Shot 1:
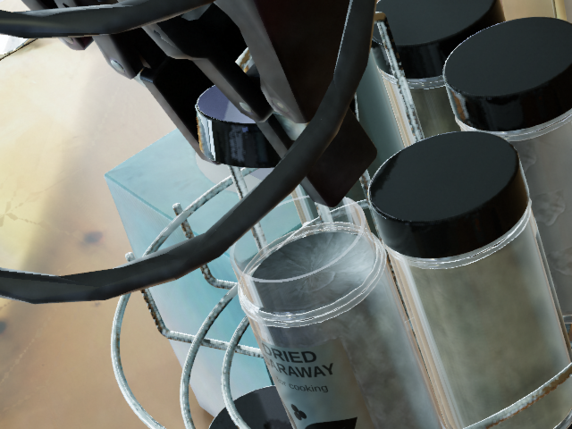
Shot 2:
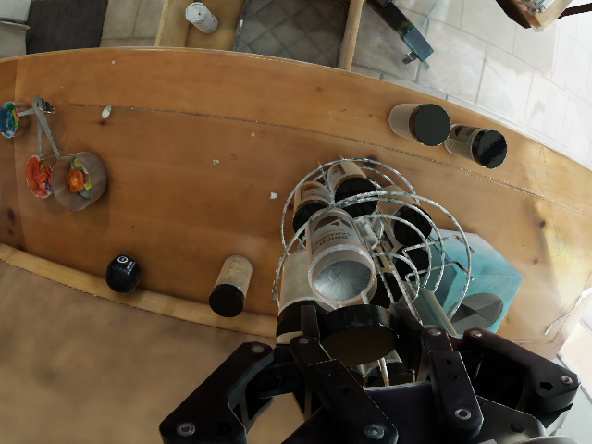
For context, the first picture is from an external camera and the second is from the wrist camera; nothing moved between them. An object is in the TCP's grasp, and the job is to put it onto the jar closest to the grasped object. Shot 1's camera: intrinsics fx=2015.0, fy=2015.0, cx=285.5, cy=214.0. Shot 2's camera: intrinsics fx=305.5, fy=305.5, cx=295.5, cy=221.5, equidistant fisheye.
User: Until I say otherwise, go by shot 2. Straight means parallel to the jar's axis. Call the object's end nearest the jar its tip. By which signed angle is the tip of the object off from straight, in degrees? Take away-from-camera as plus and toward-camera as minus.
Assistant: -16°
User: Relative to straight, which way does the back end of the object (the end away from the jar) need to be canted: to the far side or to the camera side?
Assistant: Camera side
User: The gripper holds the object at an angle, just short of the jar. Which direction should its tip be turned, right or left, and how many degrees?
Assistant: Left, 3 degrees
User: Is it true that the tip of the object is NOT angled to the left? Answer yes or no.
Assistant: yes
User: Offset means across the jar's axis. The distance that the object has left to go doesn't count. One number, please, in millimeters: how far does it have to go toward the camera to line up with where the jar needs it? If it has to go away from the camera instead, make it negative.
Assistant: +7 mm
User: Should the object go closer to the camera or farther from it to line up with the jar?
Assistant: Closer
